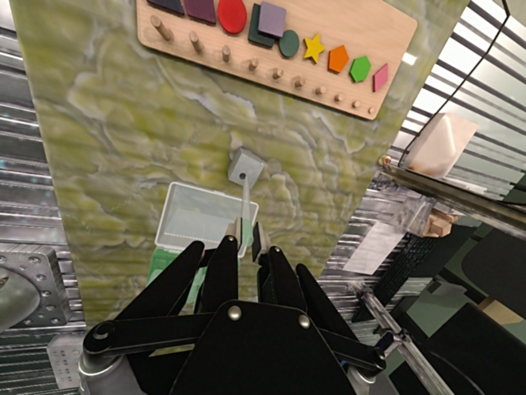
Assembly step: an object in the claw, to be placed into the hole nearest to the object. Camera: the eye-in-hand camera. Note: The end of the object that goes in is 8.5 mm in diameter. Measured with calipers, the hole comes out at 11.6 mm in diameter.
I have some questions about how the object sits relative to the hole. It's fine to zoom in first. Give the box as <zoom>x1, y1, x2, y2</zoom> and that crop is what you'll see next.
<zoom>190, 130, 290, 230</zoom>
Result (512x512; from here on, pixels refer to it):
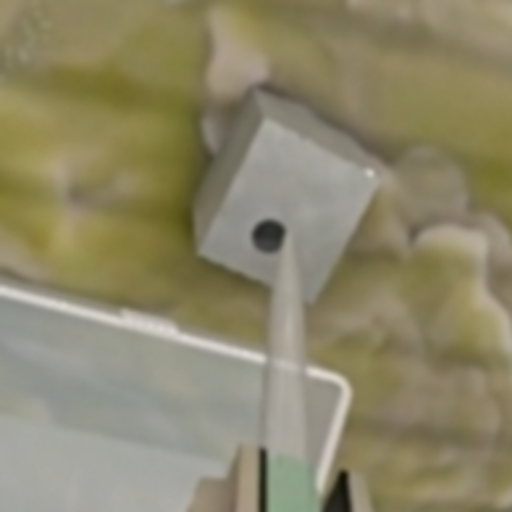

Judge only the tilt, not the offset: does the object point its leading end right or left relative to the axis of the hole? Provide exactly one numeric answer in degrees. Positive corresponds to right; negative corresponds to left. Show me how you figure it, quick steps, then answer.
Leading end at (288, 233)
50 mm back along its center line: (287, 304)
If it were straight, that would be at (309, 293)
The difference has a component of 24.9 px left
At about 3.66 px/mm, that's 24.9 / 3.66 = 6.8 mm
Its tail end leans asin(6.8 / 50) = 8° that way, so its leading end points right
Final answer: 8

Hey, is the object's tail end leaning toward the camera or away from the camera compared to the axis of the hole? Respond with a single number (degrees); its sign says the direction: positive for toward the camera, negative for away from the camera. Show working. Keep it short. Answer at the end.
Leading end at (288, 233)
50 mm back along its center line: (287, 304)
If it were straight, that would be at (309, 293)
The difference has a component of 4.2 px away from the camera
At about 3.36 px/mm, that's 4.2 / 3.36 = 1.2 mm
Its tail end leans asin(1.2 / 50) = 1° that way, so its leading end points toward the camera
Final answer: -1

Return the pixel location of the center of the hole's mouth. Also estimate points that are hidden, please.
(269, 236)

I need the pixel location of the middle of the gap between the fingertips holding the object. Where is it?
(289, 497)

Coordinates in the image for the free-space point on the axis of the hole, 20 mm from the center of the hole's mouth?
(275, 258)

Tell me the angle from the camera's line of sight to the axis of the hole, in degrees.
20°

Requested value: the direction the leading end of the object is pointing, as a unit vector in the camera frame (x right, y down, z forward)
[-0.08, -0.50, 0.86]

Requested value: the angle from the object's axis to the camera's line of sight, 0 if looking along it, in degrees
23°

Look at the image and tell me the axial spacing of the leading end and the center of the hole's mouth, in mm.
1.3 mm

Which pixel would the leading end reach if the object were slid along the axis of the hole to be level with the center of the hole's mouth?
(287, 232)

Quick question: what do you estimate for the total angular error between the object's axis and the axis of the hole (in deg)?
8°
